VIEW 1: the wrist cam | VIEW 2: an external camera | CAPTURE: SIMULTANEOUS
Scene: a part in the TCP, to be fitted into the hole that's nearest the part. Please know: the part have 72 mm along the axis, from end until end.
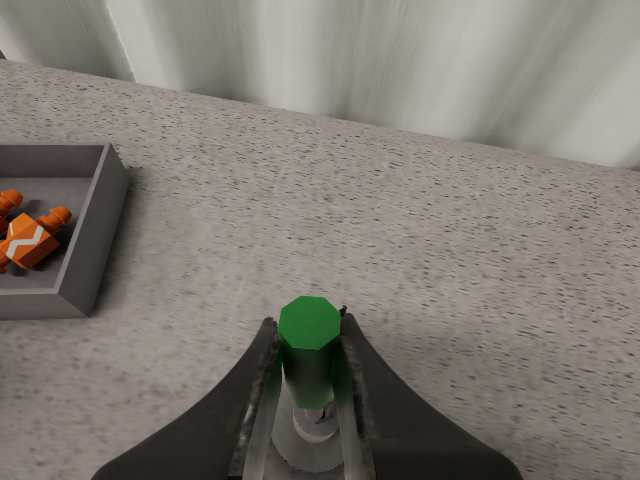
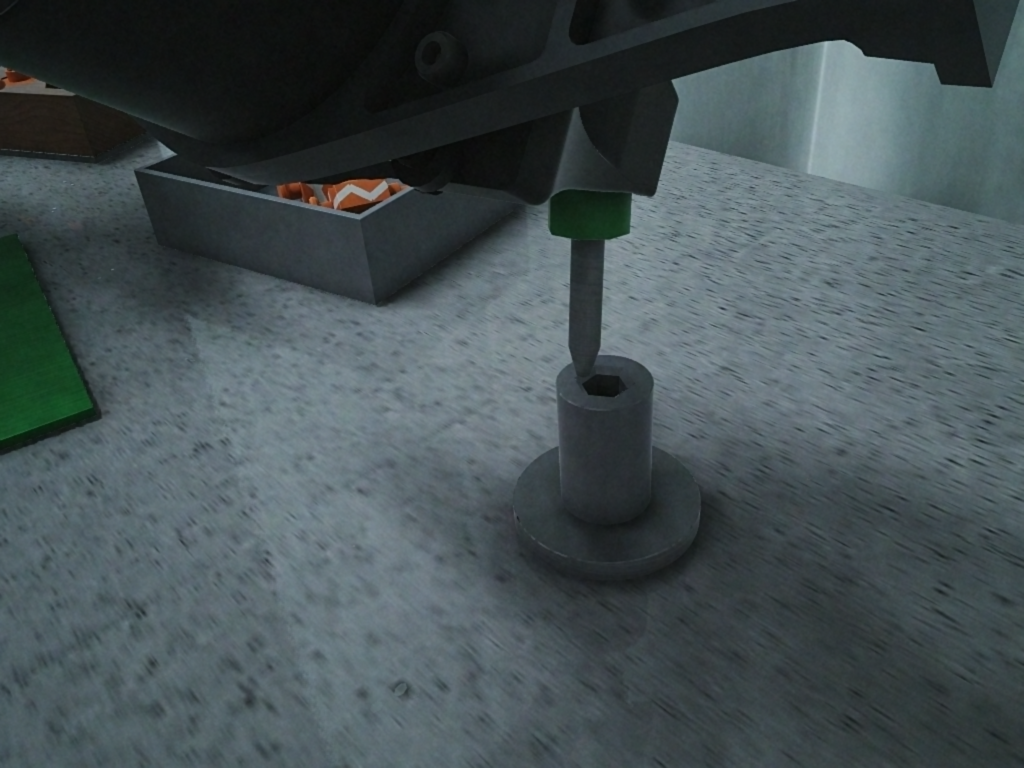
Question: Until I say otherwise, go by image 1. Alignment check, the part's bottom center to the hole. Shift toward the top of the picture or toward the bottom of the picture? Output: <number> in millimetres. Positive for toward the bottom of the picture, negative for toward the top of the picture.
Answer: -4.9
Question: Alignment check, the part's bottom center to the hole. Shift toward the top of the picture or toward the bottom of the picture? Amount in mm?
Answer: 4.9 mm up
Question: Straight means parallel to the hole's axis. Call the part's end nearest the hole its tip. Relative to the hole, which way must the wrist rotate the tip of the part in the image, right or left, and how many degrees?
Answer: Left, 4 degrees
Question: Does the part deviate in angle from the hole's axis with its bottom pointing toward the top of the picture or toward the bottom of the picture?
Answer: down
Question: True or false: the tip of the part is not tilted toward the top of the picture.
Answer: True
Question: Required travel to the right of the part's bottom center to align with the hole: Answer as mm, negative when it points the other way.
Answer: 2.5
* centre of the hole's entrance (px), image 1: [319, 406]
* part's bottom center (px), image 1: [314, 418]
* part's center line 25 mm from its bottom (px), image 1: [312, 393]
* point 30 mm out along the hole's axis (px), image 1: [324, 393]
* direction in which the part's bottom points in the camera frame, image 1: [0.01, 0.70, 0.72]
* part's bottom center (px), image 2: [583, 375]
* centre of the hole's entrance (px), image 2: [604, 380]
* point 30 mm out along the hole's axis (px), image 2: [603, 260]
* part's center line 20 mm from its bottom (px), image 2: [586, 287]
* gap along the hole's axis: 3.5 mm
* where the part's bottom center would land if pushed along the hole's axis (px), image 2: [583, 388]
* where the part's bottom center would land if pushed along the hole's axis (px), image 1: [313, 419]
